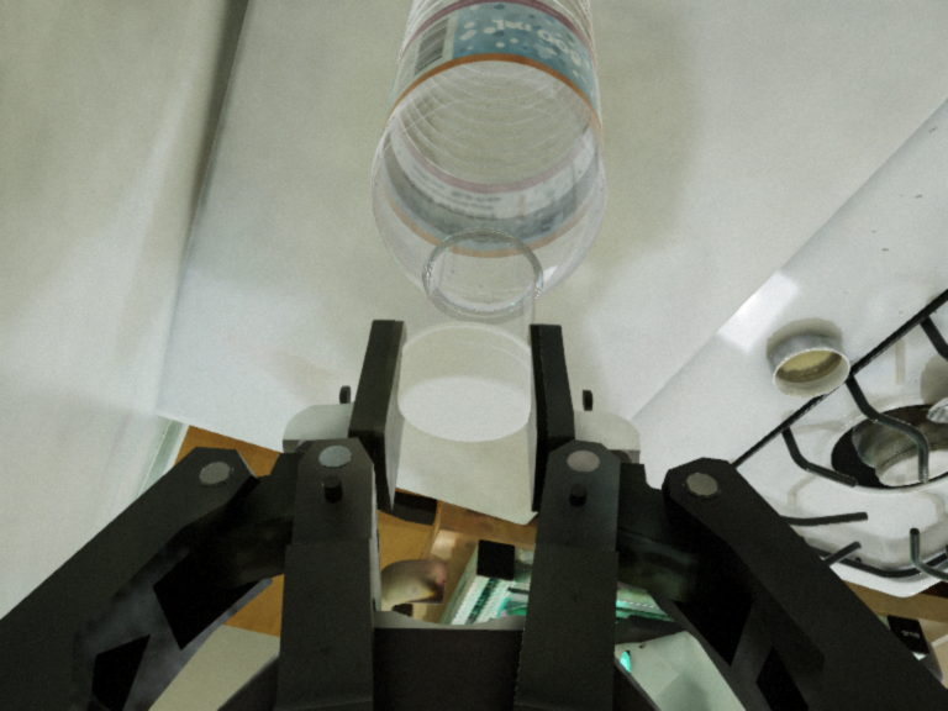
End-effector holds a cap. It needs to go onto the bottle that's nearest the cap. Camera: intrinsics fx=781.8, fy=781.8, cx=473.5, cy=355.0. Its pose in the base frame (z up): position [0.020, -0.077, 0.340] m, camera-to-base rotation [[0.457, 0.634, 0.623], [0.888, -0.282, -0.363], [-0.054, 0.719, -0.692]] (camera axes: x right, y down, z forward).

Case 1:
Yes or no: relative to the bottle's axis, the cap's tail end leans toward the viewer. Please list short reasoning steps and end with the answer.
Leading end at (468, 361)
10 mm back along its center line: (465, 401)
If it were straight, that would be at (465, 396)
The difference has a component of 5.4 px away from the viewer
At about 3.19 px/mm, that's 5.4 / 3.19 = 1.7 mm
Its tail end leans asin(1.7 / 10) = 10° that way, so its leading end points toward the viewer
=> no

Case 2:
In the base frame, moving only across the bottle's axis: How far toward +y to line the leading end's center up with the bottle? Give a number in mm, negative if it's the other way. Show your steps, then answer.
Move to the right ≈ 1.7 mm, along [0.50, 0.86, 0.00]
Move away from the viewer ≈ 0.1 mm, along [0.86, -0.50, 0.00]
y: 1.7 × 0.86 + 0.1 × -0.5 = 1.4 mm
=> 1.4

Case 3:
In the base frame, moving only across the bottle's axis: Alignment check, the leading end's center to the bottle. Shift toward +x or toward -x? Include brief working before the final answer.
Move to the right ≈ 1.7 mm, along [0.50, 0.86, 0.00]
Move away from the viewer ≈ 0.1 mm, along [0.86, -0.50, 0.00]
x: 1.7 × 0.5 + 0.1 × 0.86 = 0.9 mm
=> +x

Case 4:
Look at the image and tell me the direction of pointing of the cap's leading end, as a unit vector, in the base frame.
[-0.15, 0.09, -0.99]

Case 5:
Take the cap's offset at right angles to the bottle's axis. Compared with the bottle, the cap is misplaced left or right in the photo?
Left

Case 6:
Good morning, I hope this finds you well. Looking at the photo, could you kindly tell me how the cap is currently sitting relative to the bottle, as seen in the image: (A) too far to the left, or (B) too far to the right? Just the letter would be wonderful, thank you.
A

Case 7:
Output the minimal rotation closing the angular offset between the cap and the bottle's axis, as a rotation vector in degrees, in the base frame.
[-5, -8, 0]

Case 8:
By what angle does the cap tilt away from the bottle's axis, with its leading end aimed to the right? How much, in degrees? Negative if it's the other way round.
0

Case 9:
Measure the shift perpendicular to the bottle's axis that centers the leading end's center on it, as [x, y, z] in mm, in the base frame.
[0.9, 1.5, 0.0]

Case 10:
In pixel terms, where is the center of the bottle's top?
(482, 284)

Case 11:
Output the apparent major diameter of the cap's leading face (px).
135

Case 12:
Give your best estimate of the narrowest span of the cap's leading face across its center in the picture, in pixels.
75

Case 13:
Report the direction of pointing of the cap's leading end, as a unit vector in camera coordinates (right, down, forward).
[0.06, -0.83, 0.56]

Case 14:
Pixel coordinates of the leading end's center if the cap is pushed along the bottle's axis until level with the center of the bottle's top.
(474, 283)

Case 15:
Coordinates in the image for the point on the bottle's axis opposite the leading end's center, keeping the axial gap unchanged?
(476, 362)

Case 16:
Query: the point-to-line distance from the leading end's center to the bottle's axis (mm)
1.7
